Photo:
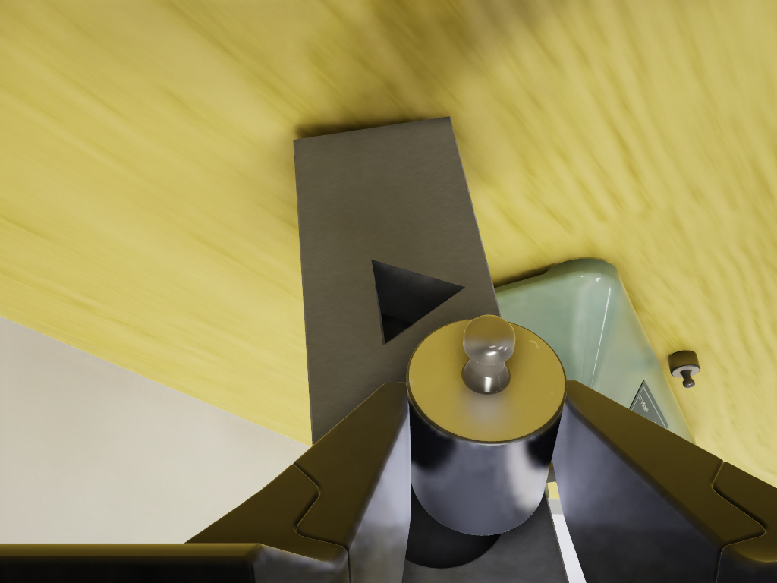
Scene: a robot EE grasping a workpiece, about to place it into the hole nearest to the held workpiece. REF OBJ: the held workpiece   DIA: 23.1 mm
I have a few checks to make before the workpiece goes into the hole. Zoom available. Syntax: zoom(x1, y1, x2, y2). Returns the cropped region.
zoom(220, 180, 600, 560)
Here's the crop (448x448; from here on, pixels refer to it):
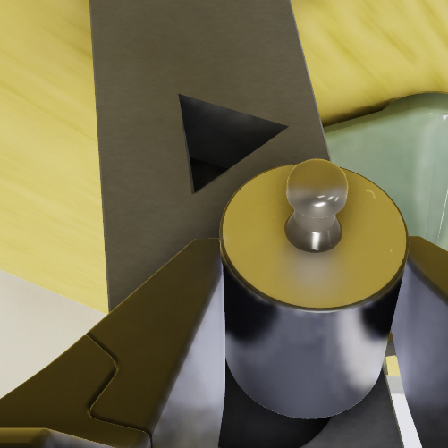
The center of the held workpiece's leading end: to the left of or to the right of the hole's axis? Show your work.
Leading end at (302, 344), hole at (257, 368)
Gap along the axis ≈ 2.5 mm
Pushed straight in, it lands at (302, 349)
Its miss has a component of 44.3 px to the right
Scale that way ≈ 6.76 px/mm
Offset = 44.3 / 6.76 = 6.6 mm
Answer: right
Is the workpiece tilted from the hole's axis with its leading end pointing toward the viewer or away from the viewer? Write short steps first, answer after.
If it were straight, the workpiece would be seen about 18° from end-on
It's seen about 31° from end-on
Its tail end leans 31 - 18 = 13° away from the viewer, so its leading end points toward the viewer
Answer: toward
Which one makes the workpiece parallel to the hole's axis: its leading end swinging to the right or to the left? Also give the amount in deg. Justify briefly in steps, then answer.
Leading end at (302, 344)
30 mm back along its center line: (314, 213)
If it were straight, that would be at (309, 260)
The difference has a component of 6.0 px to the right
At about 8.59 px/mm, that's 6.0 / 8.59 = 0.7 mm
Its tail end leans asin(0.7 / 30) = 1° that way, so its leading end points to the left
Answer: 1 deg right
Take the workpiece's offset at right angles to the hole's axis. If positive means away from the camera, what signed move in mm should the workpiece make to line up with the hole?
-3.0 mm
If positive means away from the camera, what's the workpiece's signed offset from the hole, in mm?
+3.0 mm
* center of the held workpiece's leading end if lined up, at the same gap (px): (257, 363)
